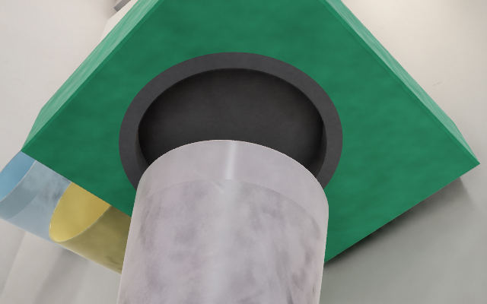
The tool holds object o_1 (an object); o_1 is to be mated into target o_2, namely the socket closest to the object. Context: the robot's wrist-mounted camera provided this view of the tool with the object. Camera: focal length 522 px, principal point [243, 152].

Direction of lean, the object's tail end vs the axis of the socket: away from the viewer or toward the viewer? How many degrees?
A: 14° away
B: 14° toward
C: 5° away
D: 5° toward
C
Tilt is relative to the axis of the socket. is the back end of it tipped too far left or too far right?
left
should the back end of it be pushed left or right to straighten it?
right
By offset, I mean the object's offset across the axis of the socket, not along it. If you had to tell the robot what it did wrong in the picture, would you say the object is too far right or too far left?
I'd say it's too far left.
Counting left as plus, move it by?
-0.8 mm
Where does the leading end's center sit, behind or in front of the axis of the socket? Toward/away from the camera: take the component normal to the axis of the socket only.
Behind
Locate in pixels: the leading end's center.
[231, 210]
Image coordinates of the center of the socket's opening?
[231, 152]
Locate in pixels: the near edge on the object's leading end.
[227, 138]
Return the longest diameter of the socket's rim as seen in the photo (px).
191
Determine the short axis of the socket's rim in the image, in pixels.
152
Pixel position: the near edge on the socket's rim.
[228, 67]
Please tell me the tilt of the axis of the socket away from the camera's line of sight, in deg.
38
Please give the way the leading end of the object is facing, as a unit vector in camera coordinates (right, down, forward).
[0.09, -0.68, 0.73]
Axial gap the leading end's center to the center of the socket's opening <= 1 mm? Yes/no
No
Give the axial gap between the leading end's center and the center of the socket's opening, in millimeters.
20.9
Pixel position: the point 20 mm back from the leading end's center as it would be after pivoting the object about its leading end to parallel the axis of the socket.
[232, 248]
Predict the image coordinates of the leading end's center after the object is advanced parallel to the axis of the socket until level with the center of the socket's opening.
[230, 176]
